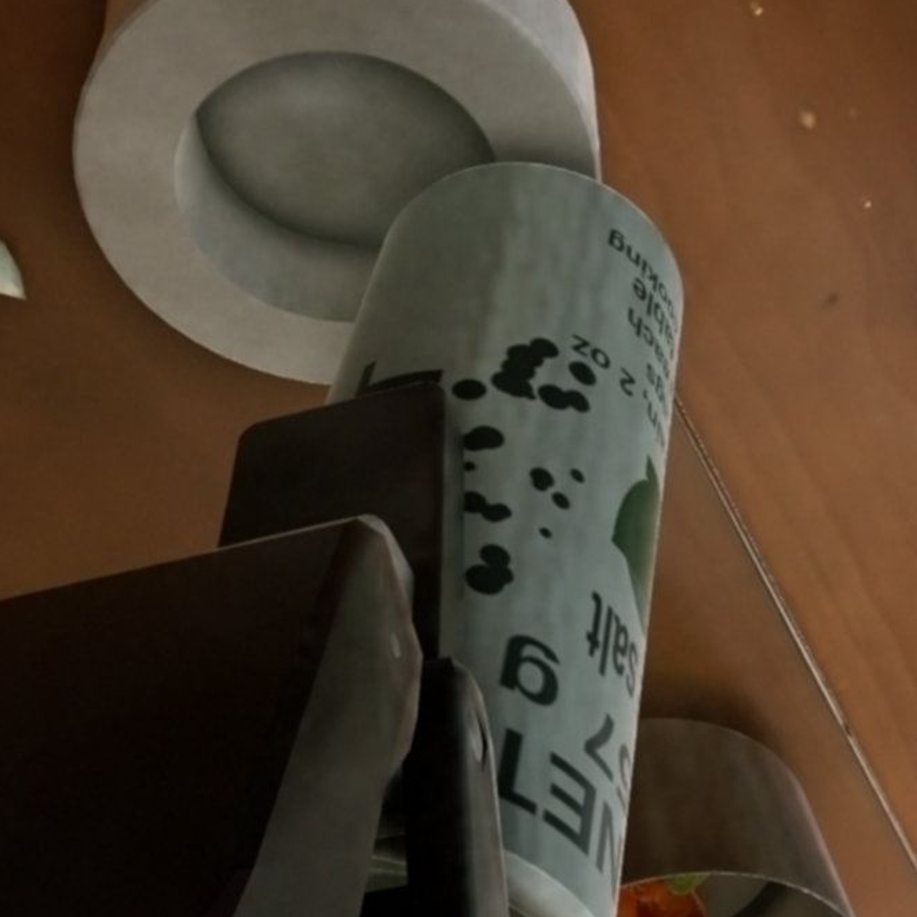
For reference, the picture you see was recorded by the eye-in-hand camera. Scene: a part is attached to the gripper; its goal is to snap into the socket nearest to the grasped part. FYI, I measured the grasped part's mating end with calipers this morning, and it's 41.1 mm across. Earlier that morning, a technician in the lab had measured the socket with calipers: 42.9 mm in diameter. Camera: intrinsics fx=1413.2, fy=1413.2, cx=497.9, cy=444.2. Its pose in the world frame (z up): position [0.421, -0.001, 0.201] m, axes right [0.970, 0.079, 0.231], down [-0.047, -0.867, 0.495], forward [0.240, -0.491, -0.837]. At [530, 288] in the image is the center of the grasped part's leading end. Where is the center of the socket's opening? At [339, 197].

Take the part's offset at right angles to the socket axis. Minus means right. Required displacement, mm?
26 mm
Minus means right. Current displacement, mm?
-26 mm
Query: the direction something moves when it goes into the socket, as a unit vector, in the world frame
[0.20, 0.28, -0.94]
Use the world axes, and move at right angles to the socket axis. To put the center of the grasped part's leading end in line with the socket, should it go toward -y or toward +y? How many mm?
9 mm +y
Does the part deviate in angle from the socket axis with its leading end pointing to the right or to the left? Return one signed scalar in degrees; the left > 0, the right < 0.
-9.3
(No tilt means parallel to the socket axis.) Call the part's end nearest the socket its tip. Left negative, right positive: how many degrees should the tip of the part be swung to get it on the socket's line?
-9.3°
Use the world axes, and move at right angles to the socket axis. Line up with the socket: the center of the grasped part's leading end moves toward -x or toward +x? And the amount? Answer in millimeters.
26 mm -x
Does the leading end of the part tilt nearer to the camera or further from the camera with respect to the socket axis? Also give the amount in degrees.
0.6° further
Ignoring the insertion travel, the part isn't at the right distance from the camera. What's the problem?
It's too far from the camera.
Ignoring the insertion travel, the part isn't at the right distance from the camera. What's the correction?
Bring it closer to the camera.
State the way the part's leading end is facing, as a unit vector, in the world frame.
[0.36, 0.26, -0.90]
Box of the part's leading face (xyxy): [382, 157, 683, 401]
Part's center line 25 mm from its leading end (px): [500, 413]
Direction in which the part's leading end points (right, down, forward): [0.16, -0.69, 0.71]
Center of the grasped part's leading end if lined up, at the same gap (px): [336, 218]
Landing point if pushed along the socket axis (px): [529, 267]
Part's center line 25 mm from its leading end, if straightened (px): [532, 419]
